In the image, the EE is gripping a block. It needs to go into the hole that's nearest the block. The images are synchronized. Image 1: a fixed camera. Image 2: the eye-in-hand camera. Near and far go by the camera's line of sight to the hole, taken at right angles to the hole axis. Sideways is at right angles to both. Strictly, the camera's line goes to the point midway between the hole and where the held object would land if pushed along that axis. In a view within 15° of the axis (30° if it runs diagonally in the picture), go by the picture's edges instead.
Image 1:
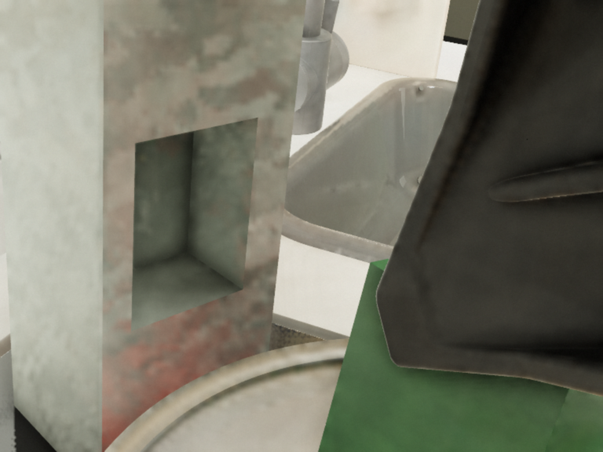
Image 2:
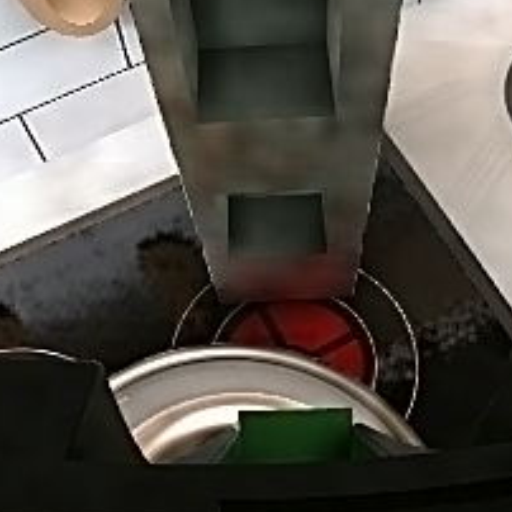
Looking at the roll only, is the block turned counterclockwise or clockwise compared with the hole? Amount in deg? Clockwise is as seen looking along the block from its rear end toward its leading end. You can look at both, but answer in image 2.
8 deg clockwise

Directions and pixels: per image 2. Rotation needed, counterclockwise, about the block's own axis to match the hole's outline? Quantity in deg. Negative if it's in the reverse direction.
8

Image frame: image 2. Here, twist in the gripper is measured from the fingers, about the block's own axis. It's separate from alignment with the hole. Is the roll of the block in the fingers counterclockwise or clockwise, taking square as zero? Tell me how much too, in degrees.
7 deg clockwise

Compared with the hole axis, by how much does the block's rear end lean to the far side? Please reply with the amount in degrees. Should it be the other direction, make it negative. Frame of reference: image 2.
1

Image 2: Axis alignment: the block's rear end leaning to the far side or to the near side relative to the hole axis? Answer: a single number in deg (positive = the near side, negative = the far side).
-1

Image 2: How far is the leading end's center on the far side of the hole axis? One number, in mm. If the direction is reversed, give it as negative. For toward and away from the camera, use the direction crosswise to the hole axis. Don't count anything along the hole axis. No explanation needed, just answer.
0

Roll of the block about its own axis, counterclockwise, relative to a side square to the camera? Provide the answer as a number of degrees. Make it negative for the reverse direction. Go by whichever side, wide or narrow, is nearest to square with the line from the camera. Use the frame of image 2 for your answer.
-7
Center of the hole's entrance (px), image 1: (194, 224)
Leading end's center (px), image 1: (392, 349)
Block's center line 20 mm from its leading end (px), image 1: (483, 411)
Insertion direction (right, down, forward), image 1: [-0.68, -0.39, 0.62]
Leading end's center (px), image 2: (286, 421)
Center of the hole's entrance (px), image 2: (275, 227)
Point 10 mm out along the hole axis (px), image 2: (277, 258)
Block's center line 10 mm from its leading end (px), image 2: (287, 458)
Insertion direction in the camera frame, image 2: [-0.04, -0.81, 0.59]
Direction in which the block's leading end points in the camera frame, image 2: [-0.03, -0.82, 0.57]
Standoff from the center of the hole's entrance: 57 mm
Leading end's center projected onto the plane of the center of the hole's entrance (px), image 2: (276, 226)
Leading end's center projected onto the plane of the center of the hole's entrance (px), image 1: (195, 223)

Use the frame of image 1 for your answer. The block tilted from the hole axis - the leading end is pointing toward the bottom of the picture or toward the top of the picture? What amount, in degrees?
1 deg up

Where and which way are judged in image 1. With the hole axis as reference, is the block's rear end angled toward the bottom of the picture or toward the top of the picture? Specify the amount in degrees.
1 deg down

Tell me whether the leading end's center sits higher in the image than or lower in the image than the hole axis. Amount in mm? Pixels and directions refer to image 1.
0 mm
